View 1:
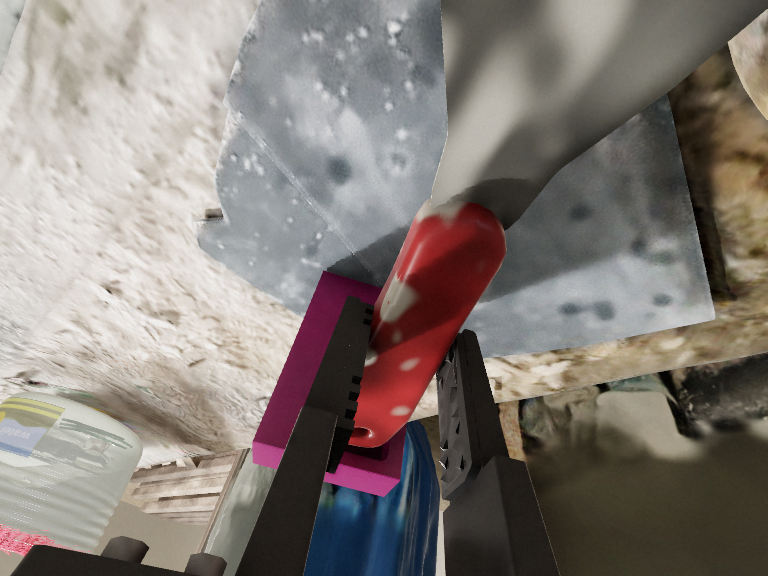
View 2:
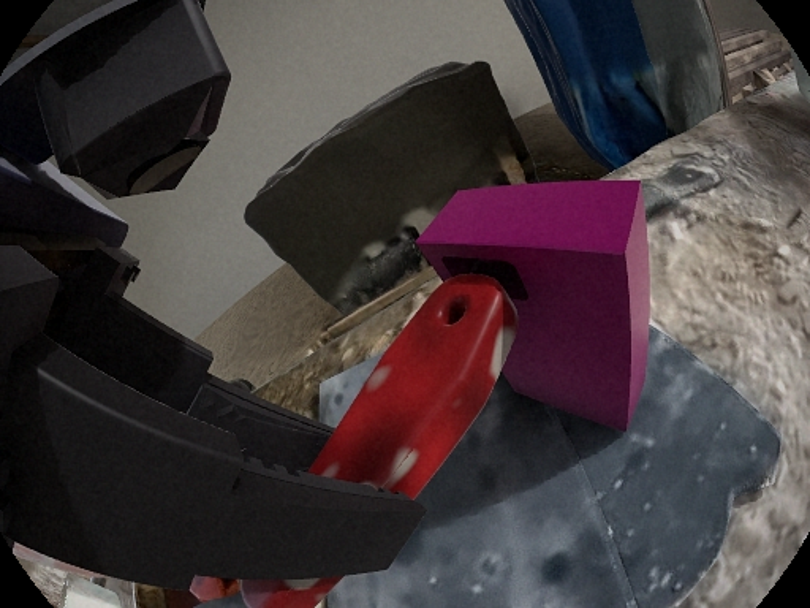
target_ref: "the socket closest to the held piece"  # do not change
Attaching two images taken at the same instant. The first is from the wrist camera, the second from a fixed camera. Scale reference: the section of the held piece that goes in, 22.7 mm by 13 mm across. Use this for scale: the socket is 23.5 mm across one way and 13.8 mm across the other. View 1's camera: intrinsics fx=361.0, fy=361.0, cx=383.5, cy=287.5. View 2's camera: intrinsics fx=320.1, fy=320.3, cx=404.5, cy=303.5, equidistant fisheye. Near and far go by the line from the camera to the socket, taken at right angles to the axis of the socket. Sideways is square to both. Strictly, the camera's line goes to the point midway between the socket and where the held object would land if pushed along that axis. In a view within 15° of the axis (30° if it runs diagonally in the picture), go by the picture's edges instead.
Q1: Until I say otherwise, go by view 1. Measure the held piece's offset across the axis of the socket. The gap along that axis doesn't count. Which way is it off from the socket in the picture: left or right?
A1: Left
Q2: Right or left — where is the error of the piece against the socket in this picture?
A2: Left
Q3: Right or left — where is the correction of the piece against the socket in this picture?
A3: Right
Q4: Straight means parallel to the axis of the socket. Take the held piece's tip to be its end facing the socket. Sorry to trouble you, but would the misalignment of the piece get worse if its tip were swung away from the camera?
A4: No
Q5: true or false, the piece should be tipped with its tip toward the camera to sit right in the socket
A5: false
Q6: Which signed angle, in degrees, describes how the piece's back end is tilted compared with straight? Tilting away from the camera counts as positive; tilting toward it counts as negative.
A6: +3°
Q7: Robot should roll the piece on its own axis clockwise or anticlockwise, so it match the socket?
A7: clockwise
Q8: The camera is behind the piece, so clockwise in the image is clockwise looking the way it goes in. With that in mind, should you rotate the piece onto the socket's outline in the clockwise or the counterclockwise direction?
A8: Rotate it in the clockwise direction.
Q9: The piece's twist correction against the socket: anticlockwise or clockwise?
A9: The twist correction is clockwise.
